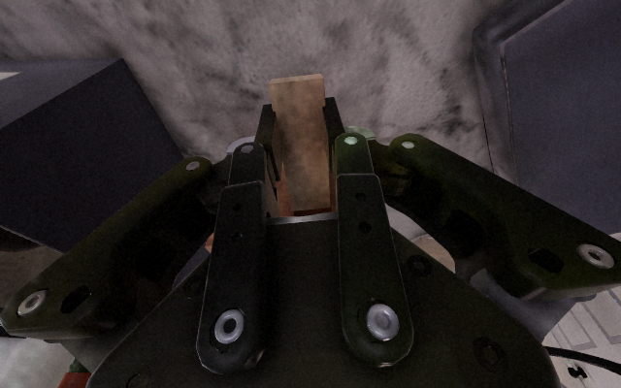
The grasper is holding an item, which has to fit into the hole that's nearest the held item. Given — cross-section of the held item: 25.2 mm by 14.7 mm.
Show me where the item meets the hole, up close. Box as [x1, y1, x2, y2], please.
[210, 20, 430, 240]
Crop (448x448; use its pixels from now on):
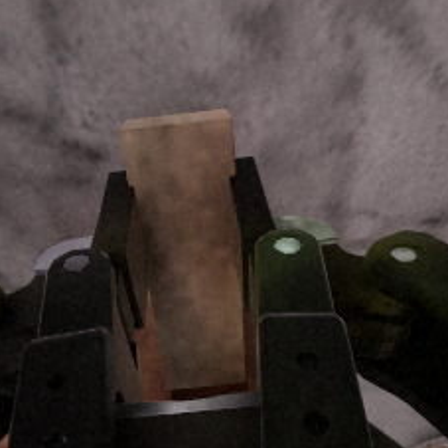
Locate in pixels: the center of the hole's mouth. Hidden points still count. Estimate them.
[207, 383]
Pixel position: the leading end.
[205, 372]
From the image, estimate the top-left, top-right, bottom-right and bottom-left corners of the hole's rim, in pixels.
[167, 365], [248, 361], [251, 403], [164, 407]
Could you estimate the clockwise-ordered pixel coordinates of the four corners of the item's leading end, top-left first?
[168, 363], [240, 355], [246, 383], [167, 391]
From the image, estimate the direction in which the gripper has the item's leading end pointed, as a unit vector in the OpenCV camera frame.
[0.09, 0.80, 0.59]
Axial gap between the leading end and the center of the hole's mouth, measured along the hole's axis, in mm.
3.8 mm
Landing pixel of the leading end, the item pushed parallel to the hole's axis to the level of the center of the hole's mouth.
[206, 379]
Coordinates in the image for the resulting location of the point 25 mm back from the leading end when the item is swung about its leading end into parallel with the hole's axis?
[199, 319]
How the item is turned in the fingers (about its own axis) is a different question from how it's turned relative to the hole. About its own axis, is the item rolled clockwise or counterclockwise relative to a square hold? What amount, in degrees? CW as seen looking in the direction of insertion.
Counterclockwise, 1°
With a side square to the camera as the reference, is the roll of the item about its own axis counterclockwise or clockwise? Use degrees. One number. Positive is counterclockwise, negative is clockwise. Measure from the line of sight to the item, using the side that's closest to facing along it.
-2
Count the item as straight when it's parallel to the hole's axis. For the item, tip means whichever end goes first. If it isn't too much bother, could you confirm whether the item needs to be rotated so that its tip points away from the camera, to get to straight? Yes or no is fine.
Yes
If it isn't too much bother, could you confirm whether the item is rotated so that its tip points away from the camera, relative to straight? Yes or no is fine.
No
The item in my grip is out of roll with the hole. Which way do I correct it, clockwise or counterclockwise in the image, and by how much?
Clockwise, by 4°.
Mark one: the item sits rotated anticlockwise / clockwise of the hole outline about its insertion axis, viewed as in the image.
anticlockwise
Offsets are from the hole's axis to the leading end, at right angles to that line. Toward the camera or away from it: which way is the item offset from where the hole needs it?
Away
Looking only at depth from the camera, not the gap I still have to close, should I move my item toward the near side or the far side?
Toward the near side.
